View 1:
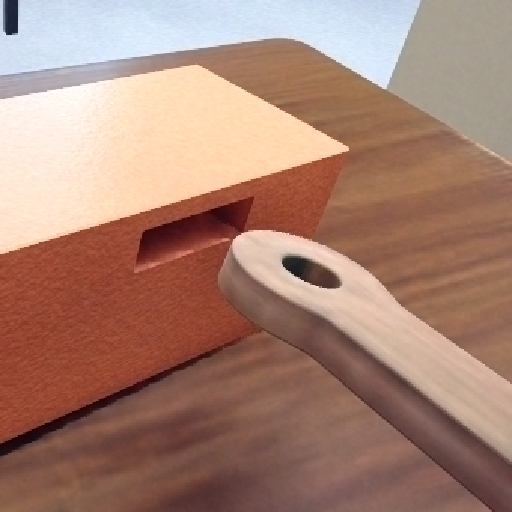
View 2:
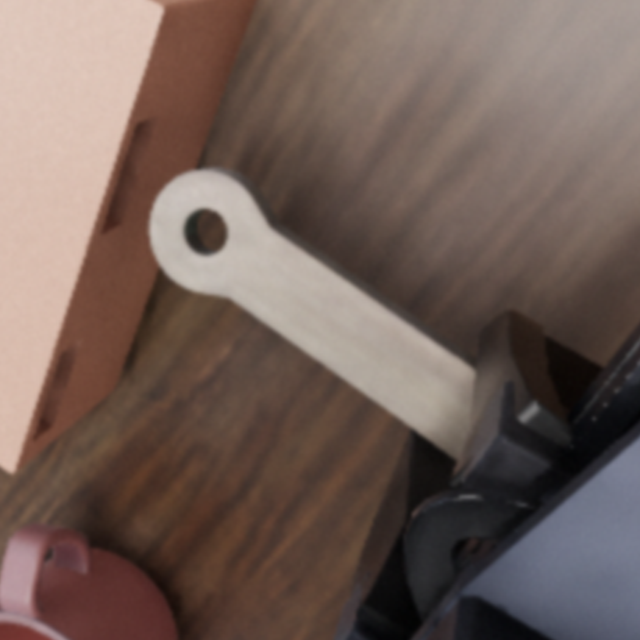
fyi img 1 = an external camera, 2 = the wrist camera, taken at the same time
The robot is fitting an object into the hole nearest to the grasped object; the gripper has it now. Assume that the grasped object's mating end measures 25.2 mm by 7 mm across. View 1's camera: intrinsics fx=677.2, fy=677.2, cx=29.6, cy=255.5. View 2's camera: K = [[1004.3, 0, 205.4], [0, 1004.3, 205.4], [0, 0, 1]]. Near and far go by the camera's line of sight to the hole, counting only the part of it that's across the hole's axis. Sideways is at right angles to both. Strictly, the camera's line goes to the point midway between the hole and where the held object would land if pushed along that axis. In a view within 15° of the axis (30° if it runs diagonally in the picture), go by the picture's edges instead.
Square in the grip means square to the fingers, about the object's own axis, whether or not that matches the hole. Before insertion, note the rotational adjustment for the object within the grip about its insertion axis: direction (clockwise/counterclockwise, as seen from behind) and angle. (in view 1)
Counterclockwise, 12°
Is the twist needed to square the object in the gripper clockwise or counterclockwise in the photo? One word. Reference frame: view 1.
counterclockwise
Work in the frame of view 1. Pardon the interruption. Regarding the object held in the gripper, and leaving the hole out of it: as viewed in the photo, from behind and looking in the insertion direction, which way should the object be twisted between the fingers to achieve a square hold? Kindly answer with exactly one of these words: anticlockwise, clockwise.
anticlockwise
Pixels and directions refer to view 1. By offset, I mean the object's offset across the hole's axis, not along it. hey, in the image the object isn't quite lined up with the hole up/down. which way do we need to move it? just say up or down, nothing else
down
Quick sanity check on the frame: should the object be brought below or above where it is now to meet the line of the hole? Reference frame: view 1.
Below
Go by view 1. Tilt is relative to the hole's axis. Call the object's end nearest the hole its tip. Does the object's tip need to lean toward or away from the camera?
It needs to lean toward the camera.
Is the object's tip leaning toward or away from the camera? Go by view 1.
It's leaning away from the camera.
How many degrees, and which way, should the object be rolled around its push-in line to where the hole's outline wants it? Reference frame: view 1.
11° counterclockwise.
